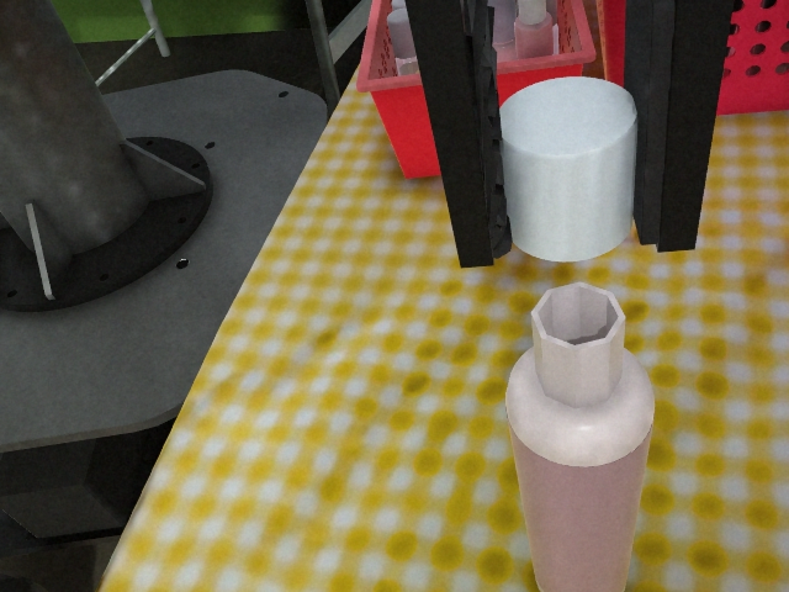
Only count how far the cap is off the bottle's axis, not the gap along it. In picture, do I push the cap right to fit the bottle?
Yes
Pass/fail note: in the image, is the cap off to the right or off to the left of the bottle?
Off to the left
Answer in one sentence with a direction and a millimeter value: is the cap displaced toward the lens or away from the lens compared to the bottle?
It is displaced 5.6 mm away from the lens.
